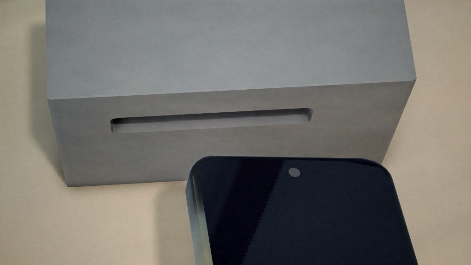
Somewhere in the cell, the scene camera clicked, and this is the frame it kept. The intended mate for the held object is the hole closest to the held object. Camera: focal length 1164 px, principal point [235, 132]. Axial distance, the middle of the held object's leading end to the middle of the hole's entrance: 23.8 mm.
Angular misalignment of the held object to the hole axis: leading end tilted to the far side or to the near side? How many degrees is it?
far side, 17°
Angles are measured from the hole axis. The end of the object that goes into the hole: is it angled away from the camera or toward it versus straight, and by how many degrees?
Away from the camera, 17°
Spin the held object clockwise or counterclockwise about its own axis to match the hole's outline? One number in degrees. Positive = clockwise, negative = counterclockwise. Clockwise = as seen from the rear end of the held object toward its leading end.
-10
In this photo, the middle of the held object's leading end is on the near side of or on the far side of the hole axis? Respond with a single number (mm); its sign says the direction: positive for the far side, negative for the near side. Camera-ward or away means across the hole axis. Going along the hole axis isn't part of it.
-5.8
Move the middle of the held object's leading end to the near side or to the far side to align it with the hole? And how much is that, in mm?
far side, 5.8 mm
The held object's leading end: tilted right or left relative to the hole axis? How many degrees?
left, 4°
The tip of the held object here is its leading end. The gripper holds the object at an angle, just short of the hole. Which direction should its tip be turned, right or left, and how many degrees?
Right, 4 degrees
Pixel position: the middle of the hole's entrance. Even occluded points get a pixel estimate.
[212, 120]
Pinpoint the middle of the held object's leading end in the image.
[285, 165]
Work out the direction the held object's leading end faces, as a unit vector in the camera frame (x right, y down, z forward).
[-0.14, -0.74, 0.65]
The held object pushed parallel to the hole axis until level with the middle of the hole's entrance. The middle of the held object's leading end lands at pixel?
[279, 107]
